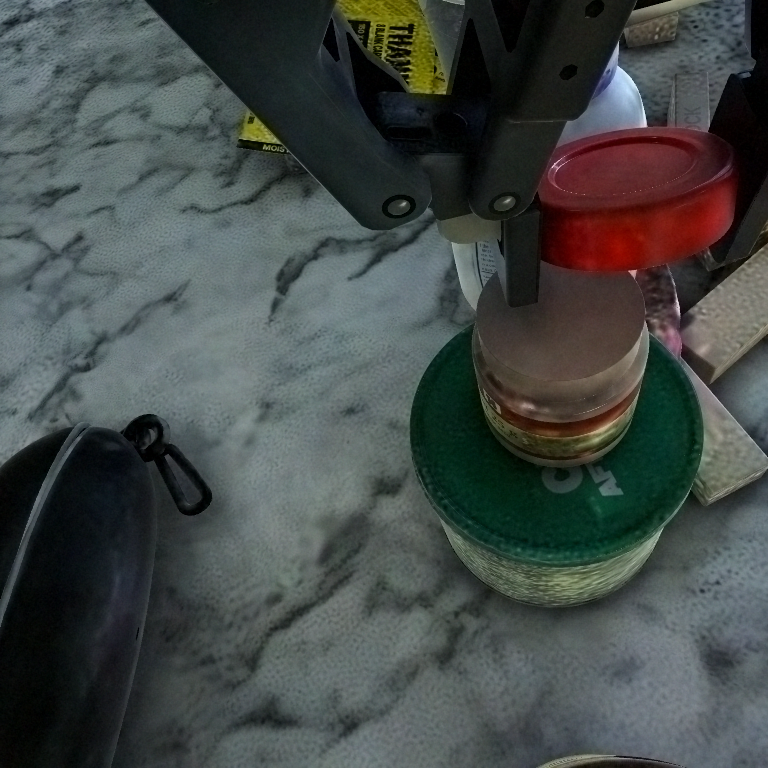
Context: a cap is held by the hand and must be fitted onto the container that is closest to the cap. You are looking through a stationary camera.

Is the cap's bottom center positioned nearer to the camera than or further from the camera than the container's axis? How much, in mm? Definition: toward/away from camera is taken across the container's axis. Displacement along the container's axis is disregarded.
12 mm further

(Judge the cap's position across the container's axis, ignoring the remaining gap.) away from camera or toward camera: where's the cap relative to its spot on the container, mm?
away from camera, 12 mm

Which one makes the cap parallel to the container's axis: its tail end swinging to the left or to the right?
right

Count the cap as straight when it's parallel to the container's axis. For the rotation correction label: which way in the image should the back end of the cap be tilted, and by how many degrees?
Right, 7°

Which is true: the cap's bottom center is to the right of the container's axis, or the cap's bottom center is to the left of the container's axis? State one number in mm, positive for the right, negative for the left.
+13

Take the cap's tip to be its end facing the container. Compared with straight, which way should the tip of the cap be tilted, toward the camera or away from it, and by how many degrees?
Away from the camera, 23°

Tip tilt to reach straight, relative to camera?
23° away from the camera.
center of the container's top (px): [558, 309]
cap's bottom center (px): [622, 222]
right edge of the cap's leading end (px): [733, 211]
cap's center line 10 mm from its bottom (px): [621, 178]
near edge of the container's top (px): [551, 382]
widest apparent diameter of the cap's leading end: 213 px
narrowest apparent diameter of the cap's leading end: 90 px
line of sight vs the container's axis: 34°
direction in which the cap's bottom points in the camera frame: [0.24, 0.78, 0.58]
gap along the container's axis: 18 mm
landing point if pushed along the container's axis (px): [615, 272]
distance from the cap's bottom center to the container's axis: 17 mm
